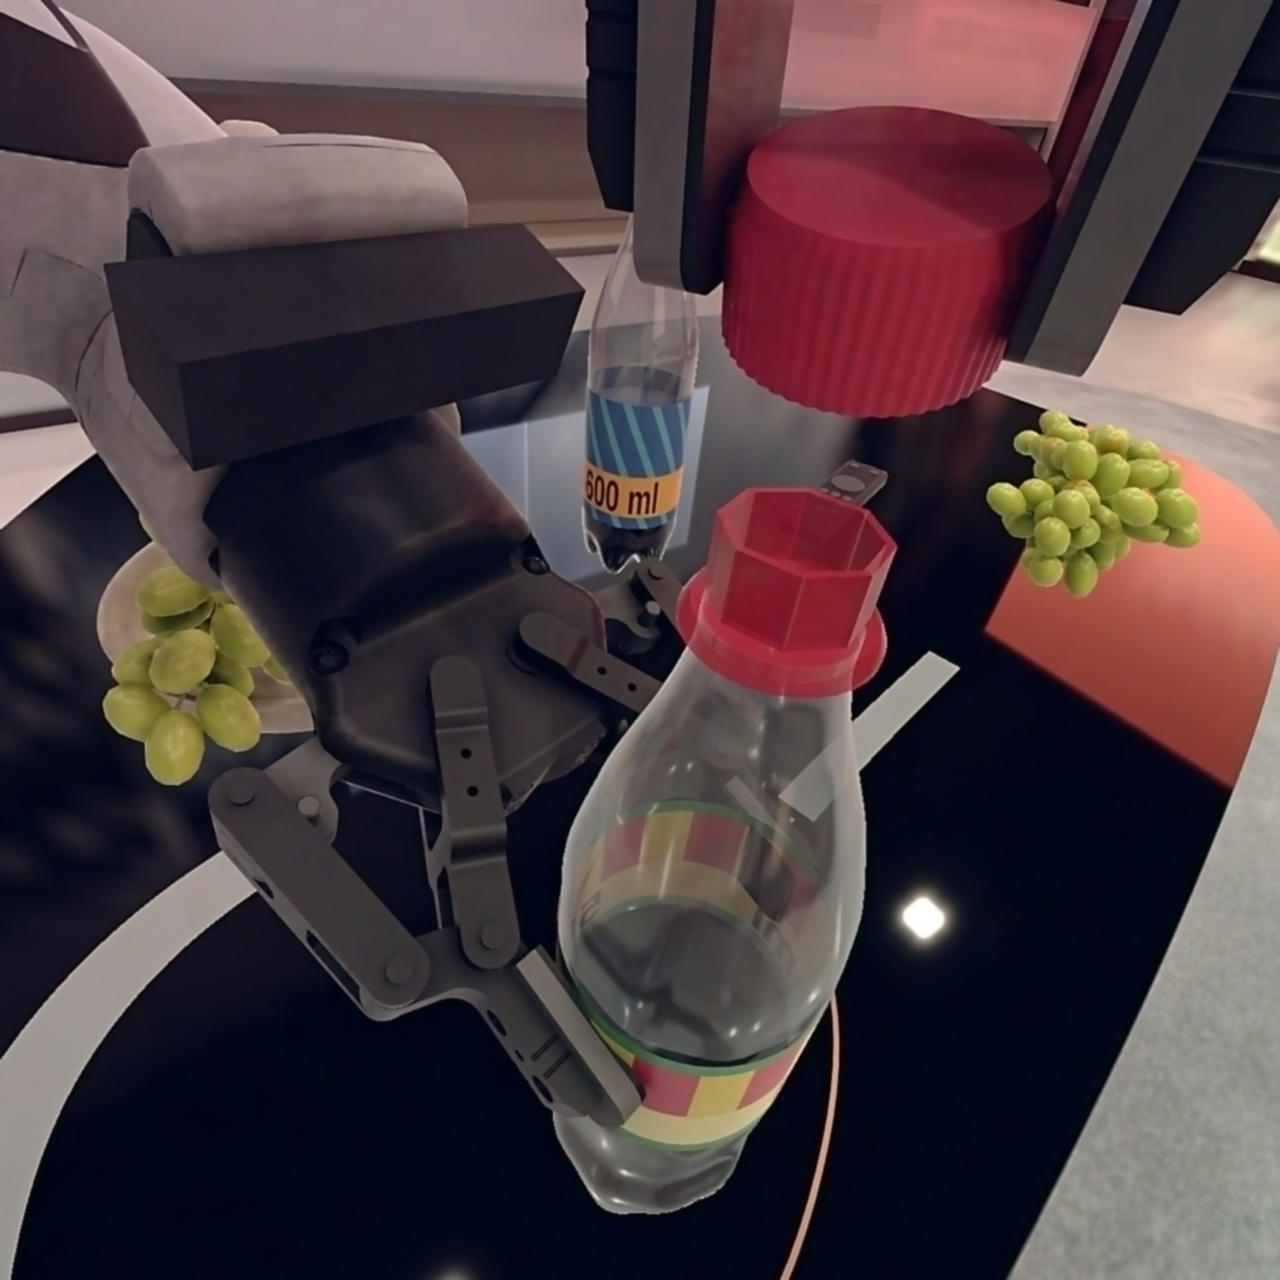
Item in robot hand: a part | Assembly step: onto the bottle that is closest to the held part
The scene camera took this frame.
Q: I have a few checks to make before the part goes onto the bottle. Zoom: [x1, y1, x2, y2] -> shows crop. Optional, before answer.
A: [370, 0, 1080, 710]
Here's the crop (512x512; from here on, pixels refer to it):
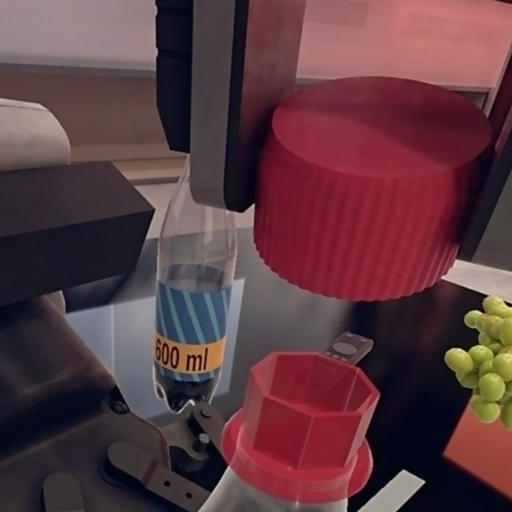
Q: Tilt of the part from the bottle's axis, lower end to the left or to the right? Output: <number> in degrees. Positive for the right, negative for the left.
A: 2
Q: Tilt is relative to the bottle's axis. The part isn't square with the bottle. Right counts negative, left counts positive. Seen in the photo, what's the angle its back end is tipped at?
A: 2°
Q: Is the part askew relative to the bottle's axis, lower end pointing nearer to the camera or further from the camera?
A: Further
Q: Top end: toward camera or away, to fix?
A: away
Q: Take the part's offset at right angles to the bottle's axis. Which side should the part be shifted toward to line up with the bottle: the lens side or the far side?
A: the far side
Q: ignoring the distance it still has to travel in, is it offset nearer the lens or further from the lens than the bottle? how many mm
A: nearer the lens, 4.7 mm
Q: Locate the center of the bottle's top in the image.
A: (314, 380)
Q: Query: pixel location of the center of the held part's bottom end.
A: (353, 235)
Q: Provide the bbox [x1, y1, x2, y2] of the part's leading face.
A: [253, 182, 458, 301]
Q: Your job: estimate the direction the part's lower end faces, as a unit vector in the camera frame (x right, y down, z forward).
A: [0.04, 0.56, 0.83]
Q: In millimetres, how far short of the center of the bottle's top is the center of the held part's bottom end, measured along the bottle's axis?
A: 28.2 mm
